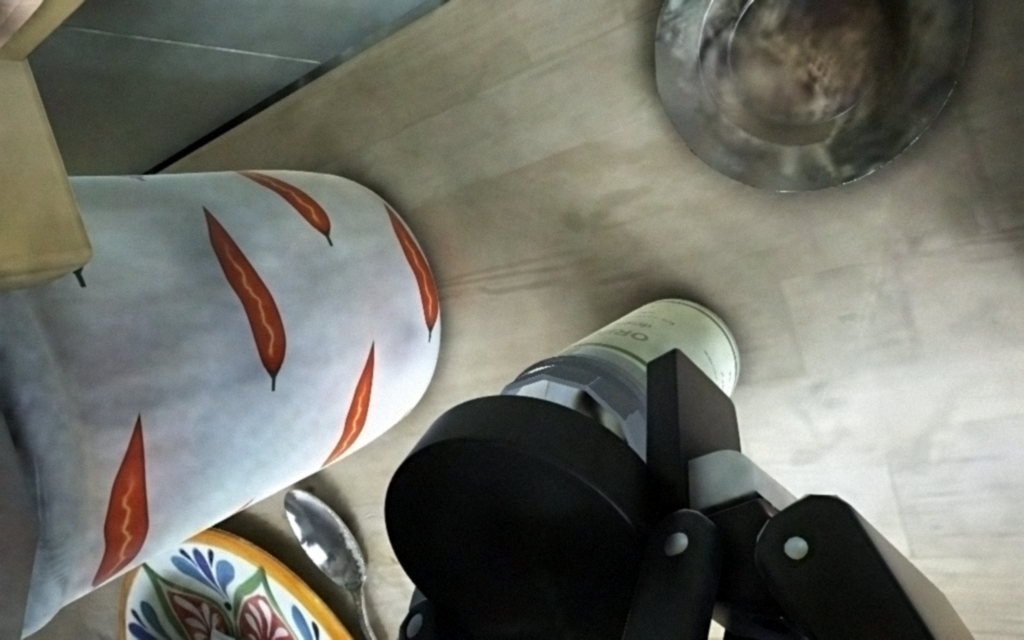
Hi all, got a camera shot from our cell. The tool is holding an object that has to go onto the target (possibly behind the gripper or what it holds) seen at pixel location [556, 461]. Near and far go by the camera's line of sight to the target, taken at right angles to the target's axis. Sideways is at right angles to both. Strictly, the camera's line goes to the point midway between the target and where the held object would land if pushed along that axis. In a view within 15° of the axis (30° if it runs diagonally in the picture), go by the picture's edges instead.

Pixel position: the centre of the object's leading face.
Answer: (537, 507)
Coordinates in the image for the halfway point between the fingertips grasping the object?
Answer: (594, 419)
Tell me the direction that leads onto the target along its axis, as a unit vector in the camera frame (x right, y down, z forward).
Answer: [0.50, -0.21, 0.84]
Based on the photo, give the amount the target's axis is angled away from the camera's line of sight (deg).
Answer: 36
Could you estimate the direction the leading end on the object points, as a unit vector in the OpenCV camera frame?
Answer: [0.36, -0.45, 0.82]
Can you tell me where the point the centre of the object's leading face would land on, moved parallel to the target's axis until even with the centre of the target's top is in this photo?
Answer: (609, 438)
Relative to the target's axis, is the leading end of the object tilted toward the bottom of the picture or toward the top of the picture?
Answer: up
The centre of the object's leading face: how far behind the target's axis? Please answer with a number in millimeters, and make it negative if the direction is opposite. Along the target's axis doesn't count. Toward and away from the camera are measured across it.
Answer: -16
